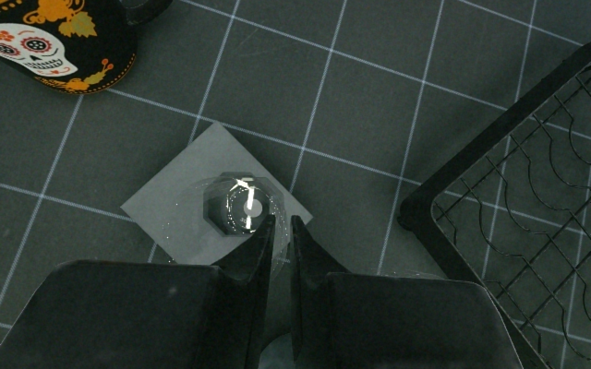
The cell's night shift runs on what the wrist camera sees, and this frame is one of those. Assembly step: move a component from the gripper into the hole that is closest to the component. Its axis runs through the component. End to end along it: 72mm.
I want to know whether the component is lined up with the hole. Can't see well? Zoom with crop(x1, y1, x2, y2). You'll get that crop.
crop(170, 140, 330, 300)
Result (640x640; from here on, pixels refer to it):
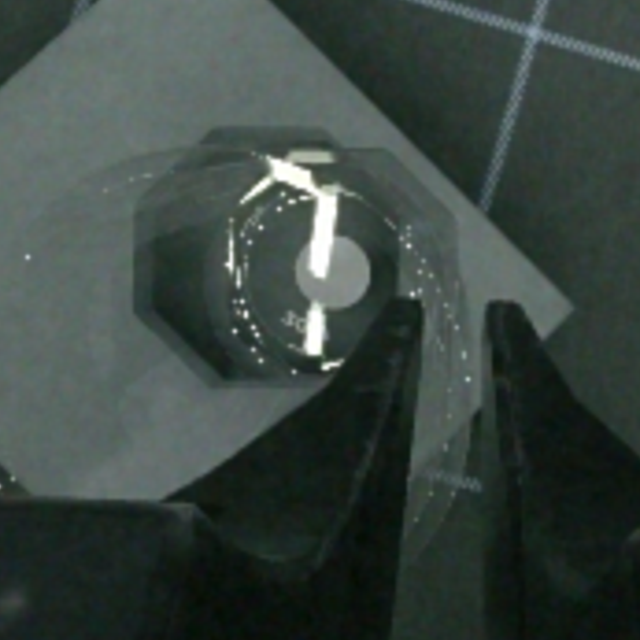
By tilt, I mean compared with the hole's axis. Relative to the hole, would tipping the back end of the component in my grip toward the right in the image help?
Yes
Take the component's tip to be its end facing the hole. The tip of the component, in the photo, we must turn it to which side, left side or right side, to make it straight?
left
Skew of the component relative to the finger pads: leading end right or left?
right
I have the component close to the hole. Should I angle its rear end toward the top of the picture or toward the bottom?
Top
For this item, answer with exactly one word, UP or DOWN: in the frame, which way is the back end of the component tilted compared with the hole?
DOWN
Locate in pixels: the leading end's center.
(341, 264)
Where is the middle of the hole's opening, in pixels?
(268, 256)
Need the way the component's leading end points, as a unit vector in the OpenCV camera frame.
[0.07, -0.16, 0.98]
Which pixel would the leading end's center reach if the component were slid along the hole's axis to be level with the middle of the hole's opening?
(342, 265)
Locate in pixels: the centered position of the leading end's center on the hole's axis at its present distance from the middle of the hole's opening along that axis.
(262, 254)
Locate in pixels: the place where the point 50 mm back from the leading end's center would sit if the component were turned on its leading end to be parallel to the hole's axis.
(332, 258)
